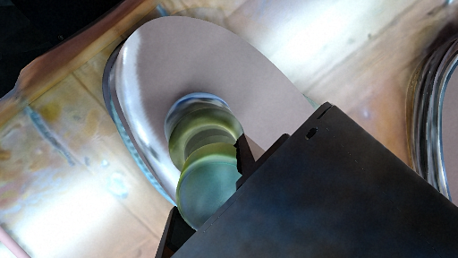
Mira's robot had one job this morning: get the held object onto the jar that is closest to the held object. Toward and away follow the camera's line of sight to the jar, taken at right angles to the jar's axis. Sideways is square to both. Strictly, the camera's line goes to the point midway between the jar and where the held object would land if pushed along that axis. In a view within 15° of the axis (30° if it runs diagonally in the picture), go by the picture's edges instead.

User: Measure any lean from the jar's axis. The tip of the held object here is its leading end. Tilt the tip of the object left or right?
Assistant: Left
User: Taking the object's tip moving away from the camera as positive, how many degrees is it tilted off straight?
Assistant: 8°
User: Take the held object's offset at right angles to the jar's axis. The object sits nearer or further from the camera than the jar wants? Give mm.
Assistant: Nearer, 2 mm.
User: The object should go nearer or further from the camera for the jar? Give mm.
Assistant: Further, 2 mm.
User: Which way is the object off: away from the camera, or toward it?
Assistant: toward
